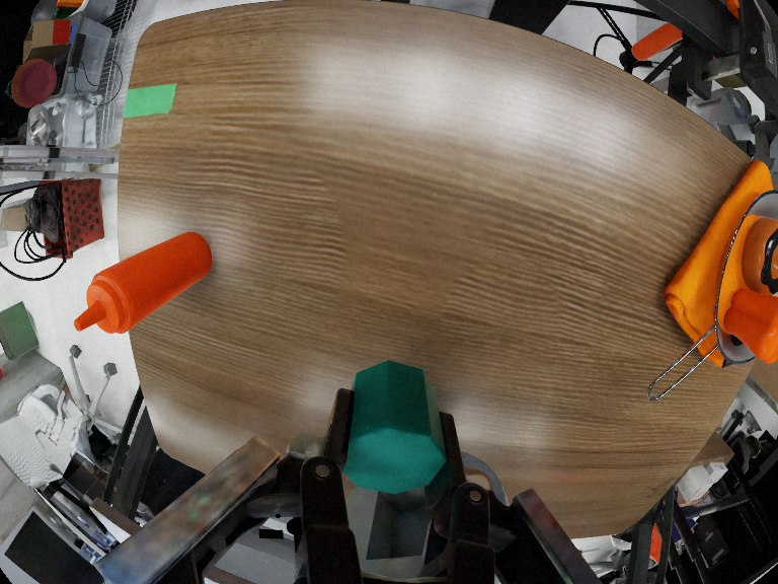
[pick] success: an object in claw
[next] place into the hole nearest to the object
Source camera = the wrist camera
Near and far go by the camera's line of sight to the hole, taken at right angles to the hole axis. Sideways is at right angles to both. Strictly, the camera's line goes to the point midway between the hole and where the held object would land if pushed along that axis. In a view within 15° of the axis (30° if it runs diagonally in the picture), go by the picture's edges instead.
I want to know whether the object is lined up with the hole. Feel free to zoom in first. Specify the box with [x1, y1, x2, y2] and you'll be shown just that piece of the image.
[290, 330, 530, 570]
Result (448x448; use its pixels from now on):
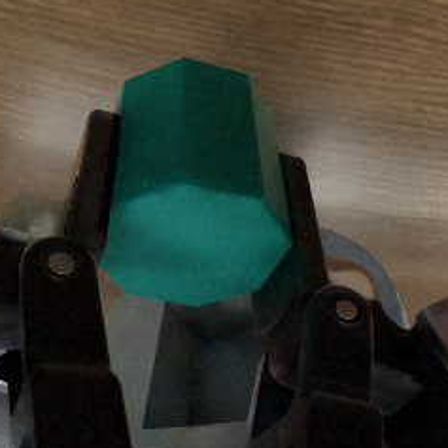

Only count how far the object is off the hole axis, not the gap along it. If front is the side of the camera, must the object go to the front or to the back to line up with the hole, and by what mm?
To the front, 6.0 mm.

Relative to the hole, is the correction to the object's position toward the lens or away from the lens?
Toward the lens

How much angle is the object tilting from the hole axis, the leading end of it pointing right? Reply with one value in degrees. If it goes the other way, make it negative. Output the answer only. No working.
3

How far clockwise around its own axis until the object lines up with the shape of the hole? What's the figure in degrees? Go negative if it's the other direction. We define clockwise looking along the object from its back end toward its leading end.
5

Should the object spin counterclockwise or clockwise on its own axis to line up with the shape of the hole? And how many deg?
5° clockwise

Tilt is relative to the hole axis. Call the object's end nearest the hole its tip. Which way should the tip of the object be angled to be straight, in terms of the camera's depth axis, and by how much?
Toward the camera, 3°

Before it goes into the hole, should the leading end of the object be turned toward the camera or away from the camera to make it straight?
toward

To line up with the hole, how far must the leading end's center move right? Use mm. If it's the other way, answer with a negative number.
-17.7

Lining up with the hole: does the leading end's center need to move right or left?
left
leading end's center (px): [225, 230]
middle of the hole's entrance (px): [224, 351]
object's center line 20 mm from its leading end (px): [187, 178]
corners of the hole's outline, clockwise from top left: [165, 299], [299, 272], [302, 412], [141, 429]
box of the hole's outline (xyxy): [141, 272, 302, 429]
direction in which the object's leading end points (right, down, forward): [0.45, 0.83, 0.33]
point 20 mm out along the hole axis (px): [191, 311]
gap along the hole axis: 30.9 mm
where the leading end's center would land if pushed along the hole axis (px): [271, 300]
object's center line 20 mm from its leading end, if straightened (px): [189, 172]
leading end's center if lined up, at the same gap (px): [171, 285]
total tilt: 5°
